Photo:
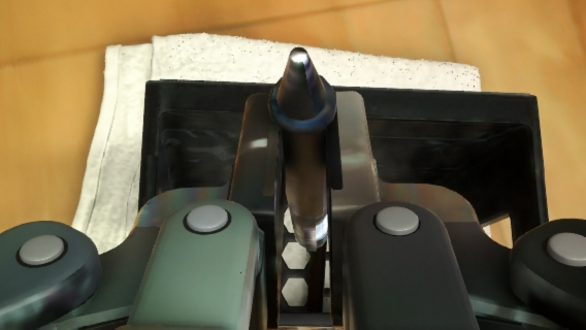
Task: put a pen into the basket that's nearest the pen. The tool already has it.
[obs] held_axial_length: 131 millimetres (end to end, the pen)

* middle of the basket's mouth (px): (350, 211)
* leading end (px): (311, 233)
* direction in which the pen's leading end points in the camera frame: [0.09, 0.30, 0.95]
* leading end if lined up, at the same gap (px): (352, 210)
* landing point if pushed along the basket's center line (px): (310, 234)
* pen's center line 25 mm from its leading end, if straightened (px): (325, 220)
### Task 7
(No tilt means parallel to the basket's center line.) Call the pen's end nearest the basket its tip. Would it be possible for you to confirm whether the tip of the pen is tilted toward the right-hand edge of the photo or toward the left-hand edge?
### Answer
It is tilted toward the right-hand edge.
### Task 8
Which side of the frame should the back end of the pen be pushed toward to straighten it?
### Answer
Right
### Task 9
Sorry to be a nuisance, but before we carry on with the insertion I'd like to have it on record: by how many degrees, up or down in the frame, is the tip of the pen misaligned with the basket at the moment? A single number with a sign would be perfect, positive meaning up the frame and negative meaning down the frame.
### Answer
-2.0°
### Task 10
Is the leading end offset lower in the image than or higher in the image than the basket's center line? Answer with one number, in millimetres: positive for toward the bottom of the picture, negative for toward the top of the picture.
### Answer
7.4
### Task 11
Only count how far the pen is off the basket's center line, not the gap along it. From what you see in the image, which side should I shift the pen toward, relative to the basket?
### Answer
The right
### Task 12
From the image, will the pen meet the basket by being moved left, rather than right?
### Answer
No
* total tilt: 9.6°
